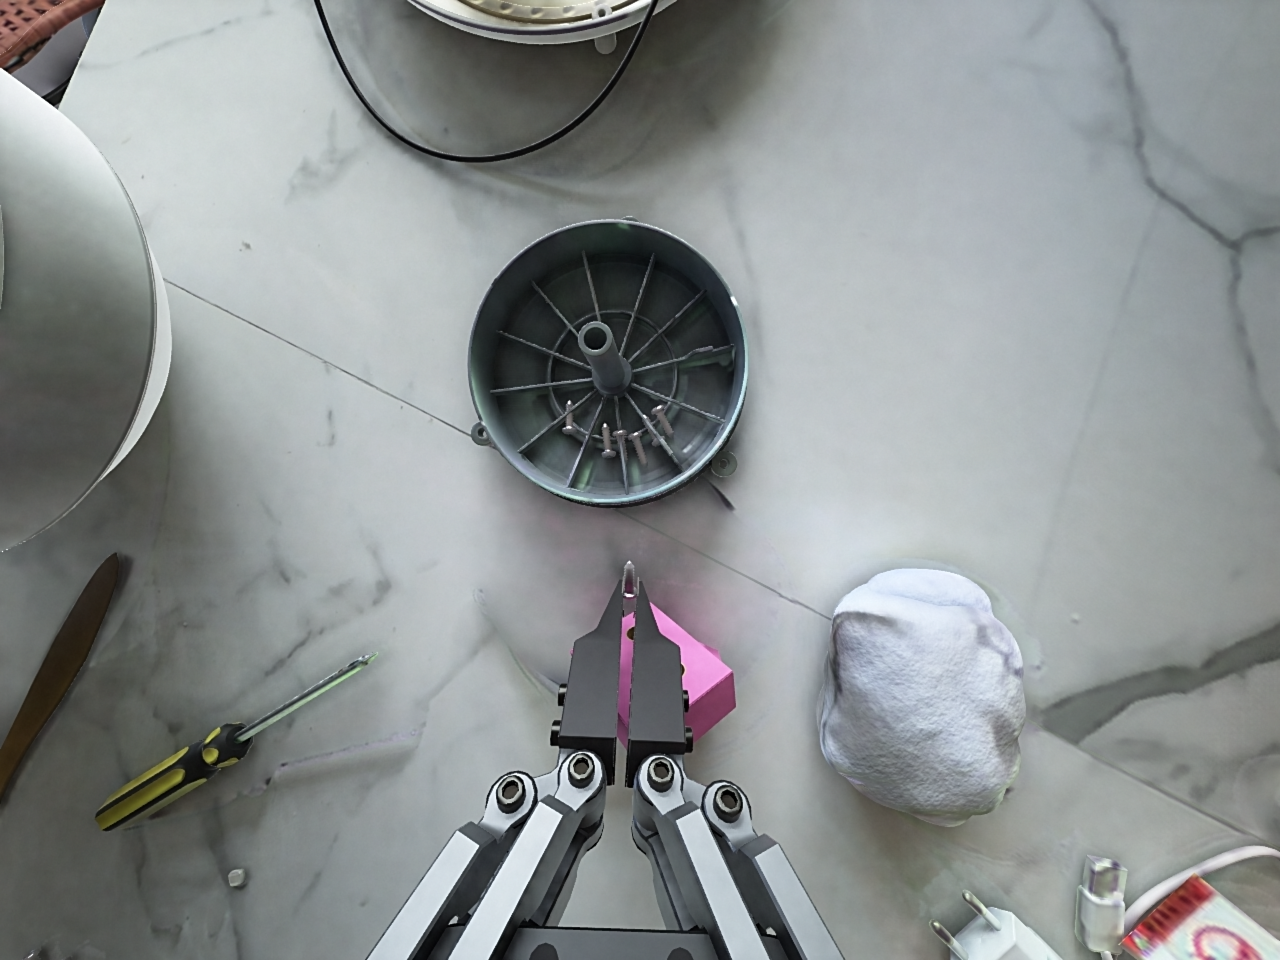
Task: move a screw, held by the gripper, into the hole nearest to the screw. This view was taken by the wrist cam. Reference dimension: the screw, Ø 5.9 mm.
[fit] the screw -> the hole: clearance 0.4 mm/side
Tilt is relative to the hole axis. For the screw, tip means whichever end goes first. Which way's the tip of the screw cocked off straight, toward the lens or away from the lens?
Away
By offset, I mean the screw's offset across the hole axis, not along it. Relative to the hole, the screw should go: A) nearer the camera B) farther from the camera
A
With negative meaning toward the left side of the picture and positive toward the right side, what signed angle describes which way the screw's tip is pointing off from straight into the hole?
-9°
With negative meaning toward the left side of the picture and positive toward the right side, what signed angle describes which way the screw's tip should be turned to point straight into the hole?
+9°
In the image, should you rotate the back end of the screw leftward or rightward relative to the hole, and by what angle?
Leftward, 9°
